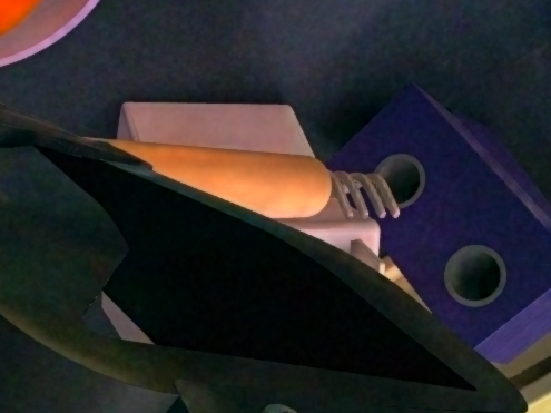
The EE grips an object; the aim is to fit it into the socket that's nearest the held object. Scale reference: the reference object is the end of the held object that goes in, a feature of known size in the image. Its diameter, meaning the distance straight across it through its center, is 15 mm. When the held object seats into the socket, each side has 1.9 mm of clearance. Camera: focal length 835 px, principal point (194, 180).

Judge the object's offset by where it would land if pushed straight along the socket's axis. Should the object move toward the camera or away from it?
away
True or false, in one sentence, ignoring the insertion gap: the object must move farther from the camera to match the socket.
True, it must move farther from the camera.
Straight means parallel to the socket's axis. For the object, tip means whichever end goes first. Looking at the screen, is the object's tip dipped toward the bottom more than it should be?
No
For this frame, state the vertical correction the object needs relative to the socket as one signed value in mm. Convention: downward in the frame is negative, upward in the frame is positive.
-5 mm
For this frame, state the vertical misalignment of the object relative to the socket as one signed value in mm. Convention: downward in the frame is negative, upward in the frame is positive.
+5 mm
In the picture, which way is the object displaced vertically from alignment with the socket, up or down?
Up
